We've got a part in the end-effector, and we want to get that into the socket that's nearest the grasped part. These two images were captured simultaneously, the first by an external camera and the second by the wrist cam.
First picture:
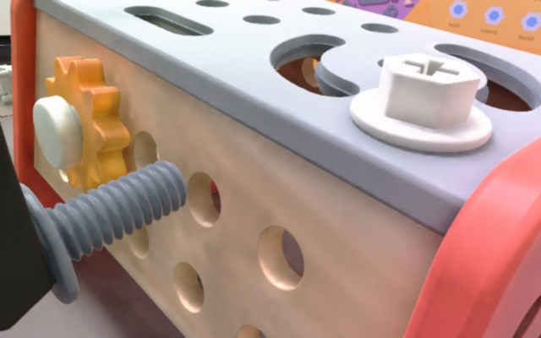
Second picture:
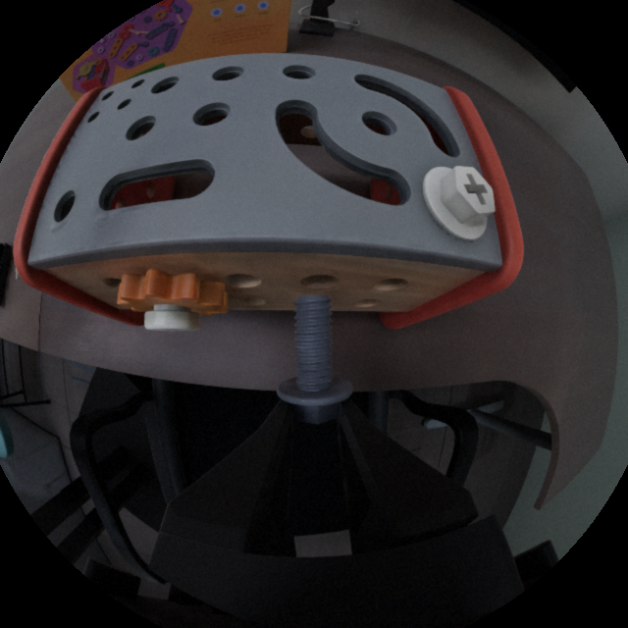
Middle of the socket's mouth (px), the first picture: x=203, y=199
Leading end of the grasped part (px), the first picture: x=176, y=181
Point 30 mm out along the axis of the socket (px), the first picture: x=112, y=219
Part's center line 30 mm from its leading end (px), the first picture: x=80, y=226
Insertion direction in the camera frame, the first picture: [0.71, -0.14, 0.69]
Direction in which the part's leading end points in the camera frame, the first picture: [0.72, -0.37, 0.58]
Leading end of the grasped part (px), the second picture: x=313, y=295
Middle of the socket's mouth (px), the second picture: x=319, y=281
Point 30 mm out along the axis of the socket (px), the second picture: x=321, y=349
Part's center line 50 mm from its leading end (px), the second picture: x=316, y=409
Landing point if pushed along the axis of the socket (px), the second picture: x=313, y=276
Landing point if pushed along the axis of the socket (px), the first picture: x=199, y=177
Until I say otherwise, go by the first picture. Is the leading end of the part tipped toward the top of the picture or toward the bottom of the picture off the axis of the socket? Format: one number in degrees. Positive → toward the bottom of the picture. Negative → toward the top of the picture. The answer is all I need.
-13
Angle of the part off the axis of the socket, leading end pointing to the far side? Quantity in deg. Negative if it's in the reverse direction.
-7
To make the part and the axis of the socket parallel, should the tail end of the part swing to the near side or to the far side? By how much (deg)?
Near side, 7°
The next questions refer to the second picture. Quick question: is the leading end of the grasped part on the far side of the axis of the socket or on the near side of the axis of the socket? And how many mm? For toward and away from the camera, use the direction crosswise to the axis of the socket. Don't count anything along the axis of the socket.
Near side, 6.3 mm
